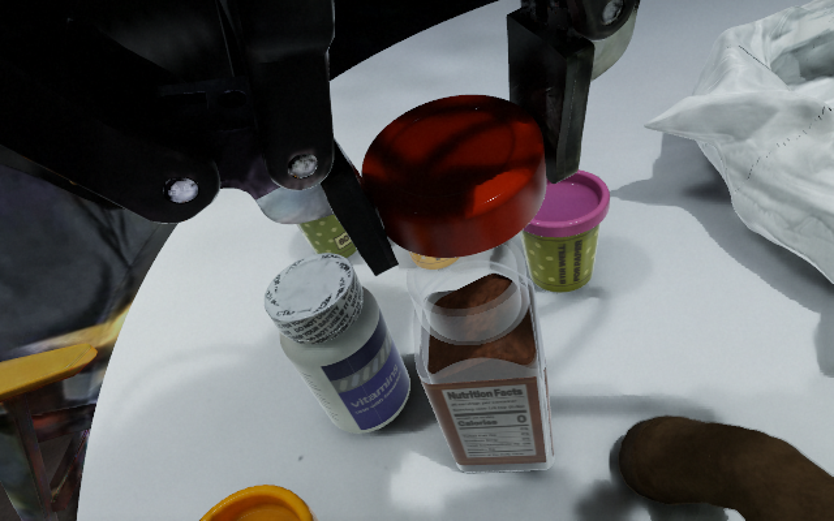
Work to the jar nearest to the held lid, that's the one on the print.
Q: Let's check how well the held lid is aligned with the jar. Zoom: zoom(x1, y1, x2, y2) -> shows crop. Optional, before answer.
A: zoom(280, 40, 630, 390)
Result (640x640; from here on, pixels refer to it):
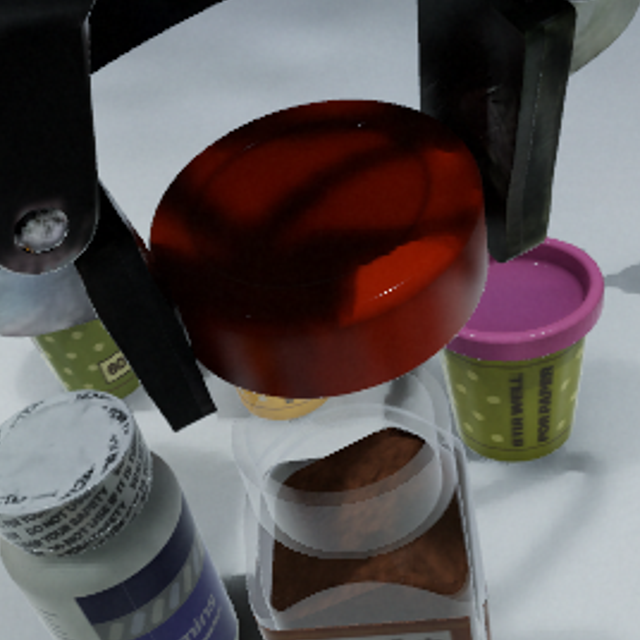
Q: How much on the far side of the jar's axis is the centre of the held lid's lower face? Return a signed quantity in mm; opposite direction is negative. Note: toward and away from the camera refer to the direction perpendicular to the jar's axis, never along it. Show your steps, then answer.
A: Bottom at (325, 274), jar at (337, 418)
Gap along the axis ≈ 33.9 mm
Pushed straight on, it lands at (361, 439)
Its miss has a component of 26.1 px to the near side
Scale that way ≈ 4.12 px/mm
Offset = 26.1 / 4.12 = 6.3 mm
=> -6.3
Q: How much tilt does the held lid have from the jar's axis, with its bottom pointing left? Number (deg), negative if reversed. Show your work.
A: Bottom at (325, 274)
10 mm back along its center line: (312, 220)
If it were straight, that would be at (312, 213)
The difference has a component of 1.9 px left
At about 7.59 px/mm, that's 1.9 / 7.59 = 0.3 mm
Its top leans asin(0.3 / 10) = 2° that way, so its bottom points right
=> -2
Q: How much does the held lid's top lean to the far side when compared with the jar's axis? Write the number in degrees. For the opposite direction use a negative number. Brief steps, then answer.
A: Bottom at (325, 274)
10 mm back along its center line: (312, 220)
If it were straight, that would be at (312, 213)
The difference has a component of 6.4 px to the near side
At about 3.86 px/mm, that's 6.4 / 3.86 = 1.7 mm
Its top leans asin(1.7 / 10) = 10° that way, so its bottom points to the far side
=> -10
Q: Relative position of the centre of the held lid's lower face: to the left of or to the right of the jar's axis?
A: Right
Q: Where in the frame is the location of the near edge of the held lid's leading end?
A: (355, 394)
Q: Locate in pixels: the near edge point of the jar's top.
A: (354, 501)
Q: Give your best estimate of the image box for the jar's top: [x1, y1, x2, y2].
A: [231, 346, 448, 504]
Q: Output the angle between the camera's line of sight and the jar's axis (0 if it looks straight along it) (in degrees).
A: 46
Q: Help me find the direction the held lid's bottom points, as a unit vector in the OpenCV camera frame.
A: [0.24, 0.59, 0.77]
